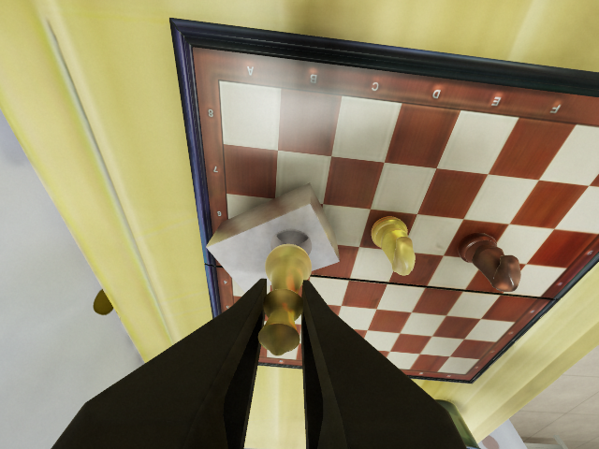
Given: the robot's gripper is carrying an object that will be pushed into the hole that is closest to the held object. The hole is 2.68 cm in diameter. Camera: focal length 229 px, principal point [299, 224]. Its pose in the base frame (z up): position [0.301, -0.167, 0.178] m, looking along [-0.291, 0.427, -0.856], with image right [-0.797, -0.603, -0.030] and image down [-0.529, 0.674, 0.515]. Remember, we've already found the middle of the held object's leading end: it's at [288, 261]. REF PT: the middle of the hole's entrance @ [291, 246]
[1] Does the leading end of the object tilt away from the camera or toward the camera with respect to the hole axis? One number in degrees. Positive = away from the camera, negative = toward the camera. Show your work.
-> If it were straight, the object would be seen about 41° from end-on
It's seen about 35° from end-on
Its rear end leans 41 - 35 = 6° toward the camera, so its leading end points away from the camera
Answer: +6

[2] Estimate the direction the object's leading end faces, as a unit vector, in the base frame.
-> [-0.06, 0.08, -0.99]

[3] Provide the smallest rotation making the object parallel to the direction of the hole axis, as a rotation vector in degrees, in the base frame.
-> [-5, -4, 0]

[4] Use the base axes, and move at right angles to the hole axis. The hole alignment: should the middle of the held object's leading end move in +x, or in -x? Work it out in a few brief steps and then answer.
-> Move right ≈ 0.4 mm, along [-0.86, -0.52, 0.00]
Move away from the camera ≈ 1.7 mm, along [-0.52, 0.86, 0.00]
x: 0.4 × -0.86 + 1.7 × -0.52 = -1.2 mm
Answer: -x

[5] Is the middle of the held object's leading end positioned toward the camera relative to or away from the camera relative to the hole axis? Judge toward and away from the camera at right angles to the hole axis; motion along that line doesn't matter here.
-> toward

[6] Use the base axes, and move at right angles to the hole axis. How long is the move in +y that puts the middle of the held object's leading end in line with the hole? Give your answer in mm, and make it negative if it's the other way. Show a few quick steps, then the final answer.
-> Move right ≈ 0.4 mm, along [-0.86, -0.52, 0.00]
Move away from the camera ≈ 1.7 mm, along [-0.52, 0.86, 0.00]
y: 0.4 × -0.52 + 1.7 × 0.86 = 1.3 mm
Answer: +1.3

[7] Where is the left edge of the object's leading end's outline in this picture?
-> [267, 259]

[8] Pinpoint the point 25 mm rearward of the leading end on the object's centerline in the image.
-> [285, 291]

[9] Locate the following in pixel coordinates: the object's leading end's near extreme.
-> [290, 243]

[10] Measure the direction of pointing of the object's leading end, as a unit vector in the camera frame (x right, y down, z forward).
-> [0.03, -0.42, 0.91]

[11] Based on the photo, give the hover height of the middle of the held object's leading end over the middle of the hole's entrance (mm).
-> 17.2

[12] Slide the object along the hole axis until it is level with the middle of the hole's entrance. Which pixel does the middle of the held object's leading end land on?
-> [290, 244]

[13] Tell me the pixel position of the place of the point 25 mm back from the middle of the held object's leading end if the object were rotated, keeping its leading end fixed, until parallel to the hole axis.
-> [285, 295]
